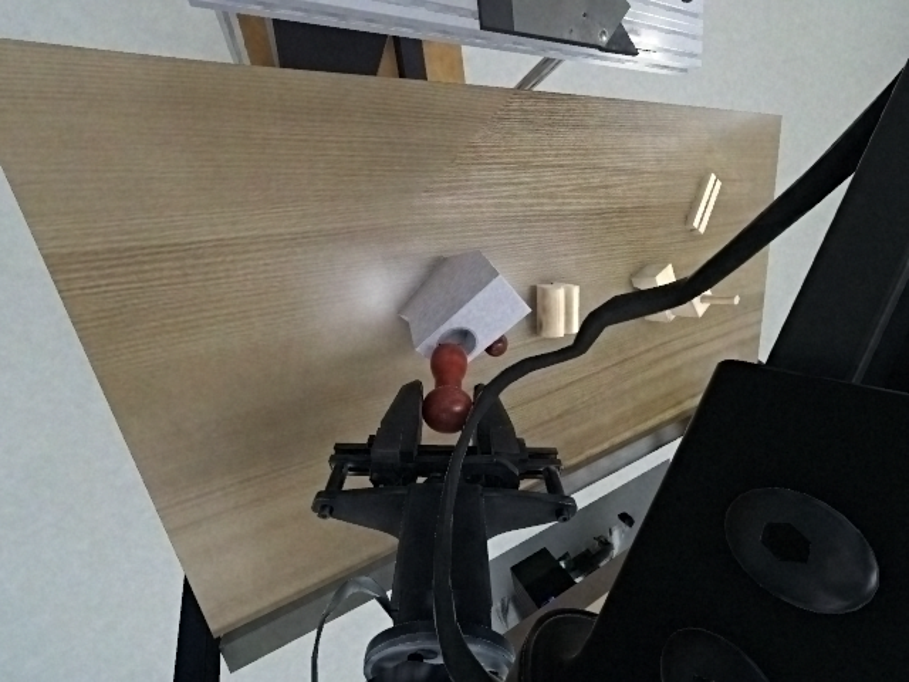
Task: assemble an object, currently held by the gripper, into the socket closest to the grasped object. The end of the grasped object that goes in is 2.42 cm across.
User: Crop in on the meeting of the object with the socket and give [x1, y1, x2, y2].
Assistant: [390, 310, 540, 460]
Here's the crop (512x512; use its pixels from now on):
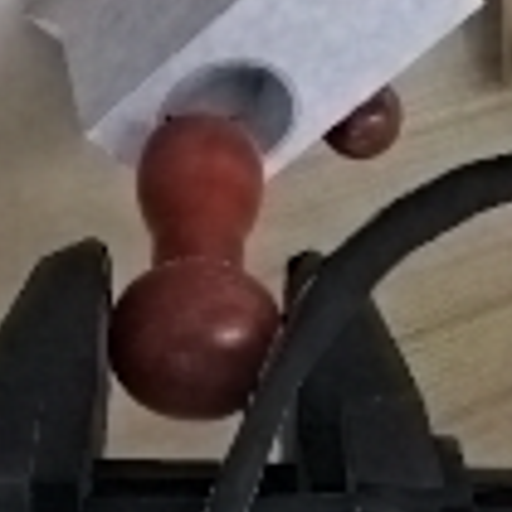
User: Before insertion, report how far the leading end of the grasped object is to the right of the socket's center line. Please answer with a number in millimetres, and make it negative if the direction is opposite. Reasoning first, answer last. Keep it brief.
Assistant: Leading end at [201, 160], socket at [229, 119]
Gap along the axis ≈ 4.7 mm
Pushed straight in, it lands at [195, 145]
Its miss has a component of 40.1 px left
Scale that way ≈ 5.13 px/mm
Offset = 40.1 / 5.13 = 7.8 mm
Answer: -7.8
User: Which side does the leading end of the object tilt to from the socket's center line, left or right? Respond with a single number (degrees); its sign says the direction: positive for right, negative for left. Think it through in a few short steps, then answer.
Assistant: Leading end at [201, 160]
50 mm back along its center line: [196, 354]
If it were straight, that would be at [272, 358]
The difference has a component of 68.6 px left
At about 6.49 px/mm, that's 68.6 / 6.49 = 10.6 mm
Its rear end leans asin(10.6 / 50) = 12° that way, so its leading end points right
Answer: 12
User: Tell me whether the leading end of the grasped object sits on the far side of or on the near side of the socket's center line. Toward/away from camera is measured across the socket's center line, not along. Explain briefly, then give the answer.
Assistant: Leading end at [201, 160], socket at [229, 119]
Gap along the axis ≈ 4.7 mm
Pushed straight in, it lands at [195, 145]
Its miss has a component of 12.4 px to the far side
Scale that way ≈ 3.89 px/mm
Offset = 12.4 / 3.89 = 3.2 mm
Answer: far side
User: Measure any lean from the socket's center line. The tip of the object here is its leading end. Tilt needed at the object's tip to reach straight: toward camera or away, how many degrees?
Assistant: Toward, 7°
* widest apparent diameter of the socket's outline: 133 px
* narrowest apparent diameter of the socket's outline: 101 px
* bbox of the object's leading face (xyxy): [140, 110, 261, 206]
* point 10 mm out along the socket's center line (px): [242, 151]
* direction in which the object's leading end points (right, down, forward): [0.00, -0.56, 0.83]
